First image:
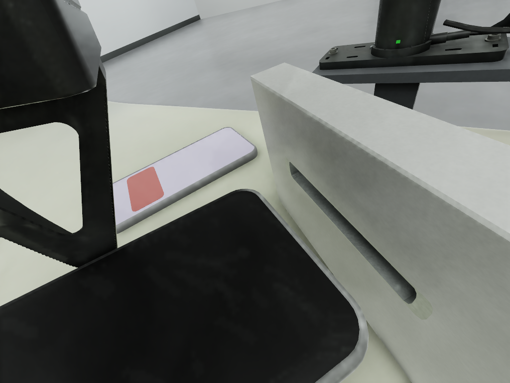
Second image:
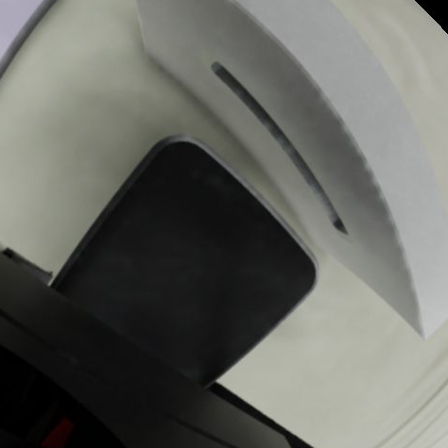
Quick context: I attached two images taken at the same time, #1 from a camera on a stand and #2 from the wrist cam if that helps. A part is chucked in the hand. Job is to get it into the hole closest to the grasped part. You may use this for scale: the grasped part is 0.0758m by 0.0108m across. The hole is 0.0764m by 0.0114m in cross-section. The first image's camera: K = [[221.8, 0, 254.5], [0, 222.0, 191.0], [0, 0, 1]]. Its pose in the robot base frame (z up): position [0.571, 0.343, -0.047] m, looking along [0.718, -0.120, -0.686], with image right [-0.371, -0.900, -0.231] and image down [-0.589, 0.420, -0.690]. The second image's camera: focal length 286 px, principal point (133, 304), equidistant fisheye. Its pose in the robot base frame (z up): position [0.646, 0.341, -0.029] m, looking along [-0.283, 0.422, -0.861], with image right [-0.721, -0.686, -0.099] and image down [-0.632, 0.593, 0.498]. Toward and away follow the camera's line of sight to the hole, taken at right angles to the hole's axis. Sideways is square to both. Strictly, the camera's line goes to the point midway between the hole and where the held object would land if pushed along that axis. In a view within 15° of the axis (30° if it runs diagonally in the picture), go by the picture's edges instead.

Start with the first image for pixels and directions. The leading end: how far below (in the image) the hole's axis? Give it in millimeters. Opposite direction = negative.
2.7
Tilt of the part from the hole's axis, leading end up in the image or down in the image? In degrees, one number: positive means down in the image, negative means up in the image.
-4
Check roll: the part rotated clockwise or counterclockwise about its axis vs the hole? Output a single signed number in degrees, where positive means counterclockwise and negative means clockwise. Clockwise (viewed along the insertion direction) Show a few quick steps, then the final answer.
Across its leading end, its midline runs from (258, 194) to (368, 320)
Matched to the hole, that would run from (258, 194) to (368, 320)
So it's rolled about 0°
Final answer: 0
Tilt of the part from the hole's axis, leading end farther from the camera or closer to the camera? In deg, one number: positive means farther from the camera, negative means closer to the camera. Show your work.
Leading end at (299, 240)
50 mm back along its center line: (172, 316)
If it were straight, that would be at (174, 304)
The difference has a component of 6.7 px closer to the camera
At about 1.25 px/mm, that's 6.7 / 1.25 = 5.4 mm
Its rear end leans asin(5.4 / 50) = 6° that way, so its leading end points farther from the camera
Final answer: 6
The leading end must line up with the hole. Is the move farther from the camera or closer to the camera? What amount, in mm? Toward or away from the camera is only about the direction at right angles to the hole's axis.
Farther, 6.9 mm
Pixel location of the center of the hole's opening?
(333, 215)
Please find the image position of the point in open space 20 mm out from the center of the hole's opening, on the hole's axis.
(291, 236)
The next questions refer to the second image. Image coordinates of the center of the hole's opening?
(289, 149)
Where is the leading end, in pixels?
(264, 199)
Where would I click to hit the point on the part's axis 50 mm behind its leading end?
(167, 304)
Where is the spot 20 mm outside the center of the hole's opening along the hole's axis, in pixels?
(249, 184)
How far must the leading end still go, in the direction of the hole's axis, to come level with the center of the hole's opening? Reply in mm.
19.6 mm
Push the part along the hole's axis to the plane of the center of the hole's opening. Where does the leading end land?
(305, 164)
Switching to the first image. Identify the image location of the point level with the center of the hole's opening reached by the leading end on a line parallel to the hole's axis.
(343, 217)
